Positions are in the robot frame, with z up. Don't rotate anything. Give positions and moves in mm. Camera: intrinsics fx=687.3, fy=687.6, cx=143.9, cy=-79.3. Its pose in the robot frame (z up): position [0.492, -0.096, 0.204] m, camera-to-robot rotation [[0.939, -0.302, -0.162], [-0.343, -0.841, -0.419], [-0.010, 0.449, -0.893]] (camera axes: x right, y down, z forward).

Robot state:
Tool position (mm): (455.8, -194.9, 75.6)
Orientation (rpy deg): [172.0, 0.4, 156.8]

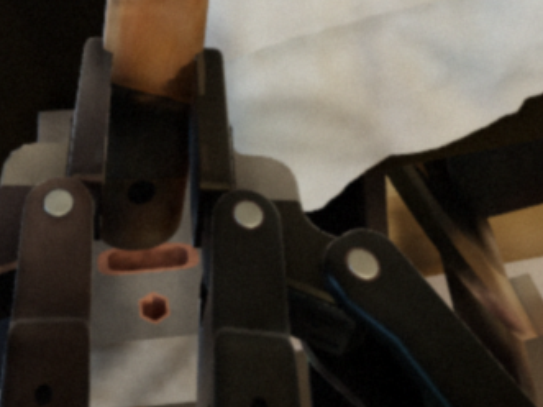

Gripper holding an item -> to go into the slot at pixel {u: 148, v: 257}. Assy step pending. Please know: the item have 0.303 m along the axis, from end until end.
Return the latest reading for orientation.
[172.0, 0.4, 156.8]
